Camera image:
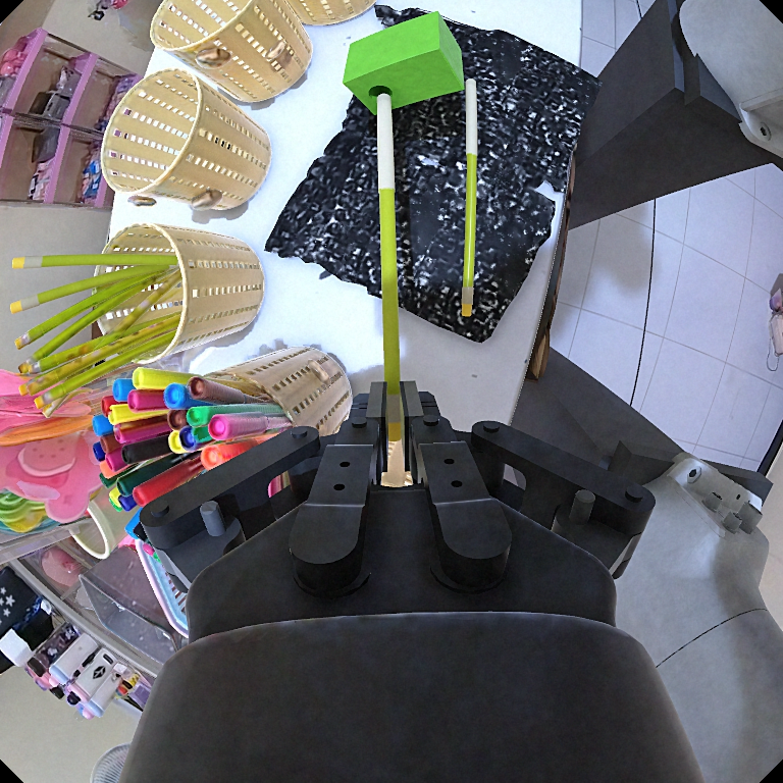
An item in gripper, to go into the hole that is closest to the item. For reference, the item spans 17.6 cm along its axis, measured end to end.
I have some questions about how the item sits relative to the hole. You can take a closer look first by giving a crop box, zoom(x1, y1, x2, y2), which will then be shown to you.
zoom(320, 40, 430, 150)
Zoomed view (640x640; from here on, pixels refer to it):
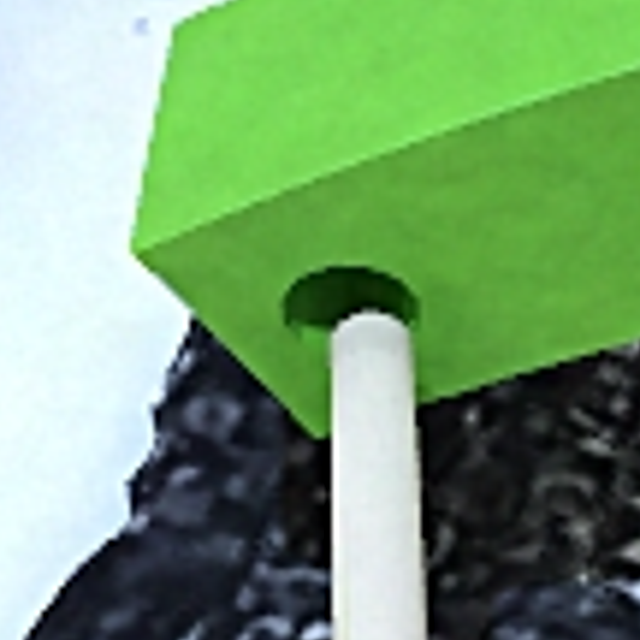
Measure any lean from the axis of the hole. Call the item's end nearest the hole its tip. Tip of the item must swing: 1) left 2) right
2
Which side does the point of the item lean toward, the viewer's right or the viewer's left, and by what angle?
The viewer's left, 5°
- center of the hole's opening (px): (350, 311)
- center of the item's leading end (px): (370, 330)
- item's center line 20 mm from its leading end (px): (375, 482)
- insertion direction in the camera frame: [0.05, -1.00, 0.00]
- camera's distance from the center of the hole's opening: 21.9 cm
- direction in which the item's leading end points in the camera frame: [-0.03, -1.00, -0.03]
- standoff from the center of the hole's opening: 3 mm
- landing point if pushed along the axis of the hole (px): (372, 312)
